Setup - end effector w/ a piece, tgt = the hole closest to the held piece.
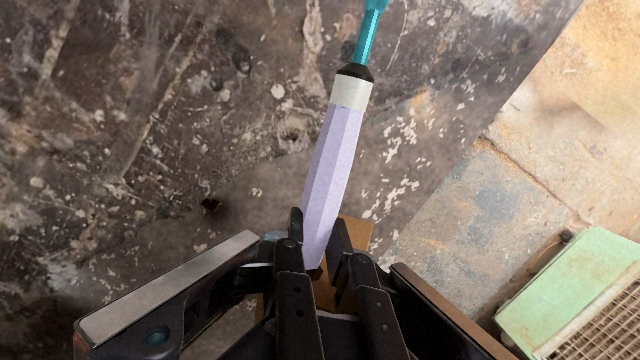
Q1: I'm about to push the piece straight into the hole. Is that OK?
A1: No. Tilt the piece's rear end 5 deg left, pivoting on its leading end. Move the piece 4 mm towards the camera. Then guide it straight in.
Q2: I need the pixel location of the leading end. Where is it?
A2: [305, 259]
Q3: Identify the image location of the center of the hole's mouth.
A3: [303, 269]
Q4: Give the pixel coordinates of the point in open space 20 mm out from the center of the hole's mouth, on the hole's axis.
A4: [308, 241]
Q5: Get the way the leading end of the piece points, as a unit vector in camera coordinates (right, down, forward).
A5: [-0.24, 0.92, 0.29]
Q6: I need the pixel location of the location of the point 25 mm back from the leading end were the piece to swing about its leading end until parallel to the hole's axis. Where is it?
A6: [311, 224]
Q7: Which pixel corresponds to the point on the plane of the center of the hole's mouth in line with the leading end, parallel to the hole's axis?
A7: [304, 265]
